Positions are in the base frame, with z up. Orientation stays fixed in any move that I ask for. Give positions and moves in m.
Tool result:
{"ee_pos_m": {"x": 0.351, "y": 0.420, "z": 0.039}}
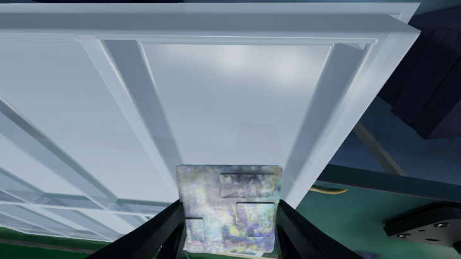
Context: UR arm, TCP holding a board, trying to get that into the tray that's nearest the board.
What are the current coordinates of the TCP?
{"x": 0.351, "y": 0.420, "z": 0.039}
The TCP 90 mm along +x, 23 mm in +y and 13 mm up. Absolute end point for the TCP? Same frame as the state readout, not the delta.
{"x": 0.441, "y": 0.443, "z": 0.052}
